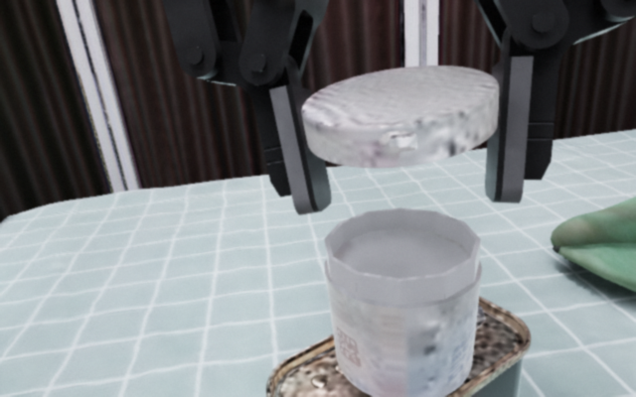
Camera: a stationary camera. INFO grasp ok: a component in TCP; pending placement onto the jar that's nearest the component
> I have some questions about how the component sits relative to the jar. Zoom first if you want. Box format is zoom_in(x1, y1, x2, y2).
zoom_in(220, 0, 510, 290)
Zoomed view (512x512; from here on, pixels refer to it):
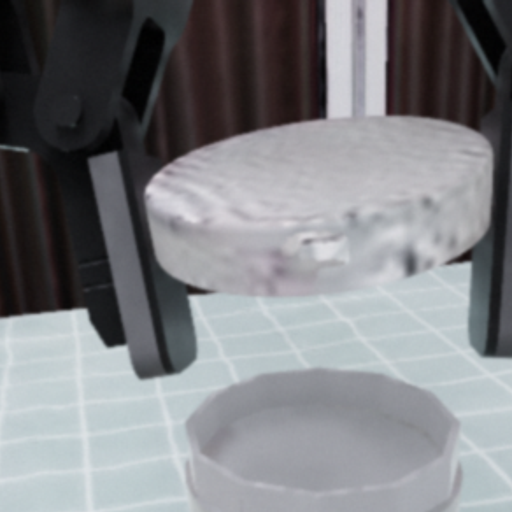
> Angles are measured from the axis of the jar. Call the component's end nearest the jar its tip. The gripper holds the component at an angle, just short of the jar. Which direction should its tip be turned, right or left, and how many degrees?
Left, 4 degrees
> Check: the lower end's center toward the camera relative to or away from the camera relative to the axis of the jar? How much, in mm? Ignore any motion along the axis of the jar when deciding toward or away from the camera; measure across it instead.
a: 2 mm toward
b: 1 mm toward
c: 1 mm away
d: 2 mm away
d
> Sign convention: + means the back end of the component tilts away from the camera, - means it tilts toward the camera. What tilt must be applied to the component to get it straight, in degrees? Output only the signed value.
+7
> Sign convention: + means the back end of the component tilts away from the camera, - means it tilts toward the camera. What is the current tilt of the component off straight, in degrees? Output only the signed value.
-7
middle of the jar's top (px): [318, 422]
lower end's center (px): [316, 225]
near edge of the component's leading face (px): [319, 296]
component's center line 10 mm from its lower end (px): [310, 166]
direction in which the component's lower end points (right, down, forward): [0.17, 0.87, 0.47]
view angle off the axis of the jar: 62°
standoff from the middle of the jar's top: 36 mm
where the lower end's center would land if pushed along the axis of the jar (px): [319, 415]
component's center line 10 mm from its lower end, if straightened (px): [314, 164]
